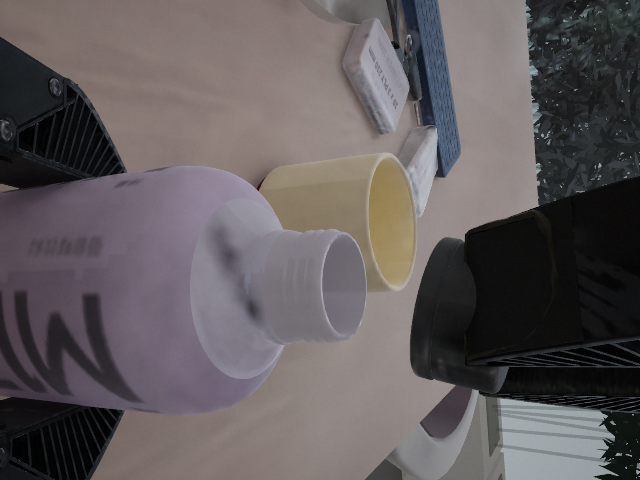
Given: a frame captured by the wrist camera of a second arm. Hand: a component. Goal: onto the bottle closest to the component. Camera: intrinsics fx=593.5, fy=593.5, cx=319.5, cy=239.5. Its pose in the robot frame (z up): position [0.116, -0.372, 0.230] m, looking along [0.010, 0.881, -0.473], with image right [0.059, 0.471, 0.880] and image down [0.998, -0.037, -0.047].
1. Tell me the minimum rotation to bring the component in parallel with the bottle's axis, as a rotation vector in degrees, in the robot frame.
[3, -13, 0]

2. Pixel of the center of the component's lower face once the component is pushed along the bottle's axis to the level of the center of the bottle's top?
[358, 305]

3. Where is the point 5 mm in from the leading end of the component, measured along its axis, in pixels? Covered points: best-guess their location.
[454, 311]

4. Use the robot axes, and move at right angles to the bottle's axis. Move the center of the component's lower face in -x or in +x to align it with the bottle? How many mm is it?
-x, 5.3 mm

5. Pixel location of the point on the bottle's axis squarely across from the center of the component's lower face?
[420, 284]

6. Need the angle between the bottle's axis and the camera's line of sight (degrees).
64°

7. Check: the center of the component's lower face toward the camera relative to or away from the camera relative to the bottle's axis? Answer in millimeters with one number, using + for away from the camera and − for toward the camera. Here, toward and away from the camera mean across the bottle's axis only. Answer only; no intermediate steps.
7.1

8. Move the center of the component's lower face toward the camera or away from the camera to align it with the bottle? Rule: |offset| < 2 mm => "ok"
toward

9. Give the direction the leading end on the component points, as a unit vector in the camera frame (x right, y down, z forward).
[-0.89, -0.18, 0.42]

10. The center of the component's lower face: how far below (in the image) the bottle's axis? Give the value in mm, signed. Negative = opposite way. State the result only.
4.5

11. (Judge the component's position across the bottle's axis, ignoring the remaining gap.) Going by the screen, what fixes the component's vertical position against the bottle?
Bring it higher

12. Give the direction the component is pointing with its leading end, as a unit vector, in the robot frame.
[-0.22, -0.05, -0.97]

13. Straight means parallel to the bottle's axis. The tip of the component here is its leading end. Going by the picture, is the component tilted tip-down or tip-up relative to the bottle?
tip-up

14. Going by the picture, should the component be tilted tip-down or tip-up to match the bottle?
tip-down

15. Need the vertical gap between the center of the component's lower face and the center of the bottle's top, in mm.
17.4 mm

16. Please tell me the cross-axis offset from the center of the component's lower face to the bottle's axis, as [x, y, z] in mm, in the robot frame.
[-5.3, -6.5, 0.0]

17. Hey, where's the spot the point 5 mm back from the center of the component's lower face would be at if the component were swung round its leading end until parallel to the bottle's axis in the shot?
[454, 306]

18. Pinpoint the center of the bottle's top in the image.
[345, 285]

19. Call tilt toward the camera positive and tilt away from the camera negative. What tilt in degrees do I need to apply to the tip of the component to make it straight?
-4°

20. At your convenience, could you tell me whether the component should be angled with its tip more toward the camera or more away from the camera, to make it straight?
Away

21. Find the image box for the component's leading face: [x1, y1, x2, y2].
[408, 236, 451, 375]

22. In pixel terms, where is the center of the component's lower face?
[432, 305]
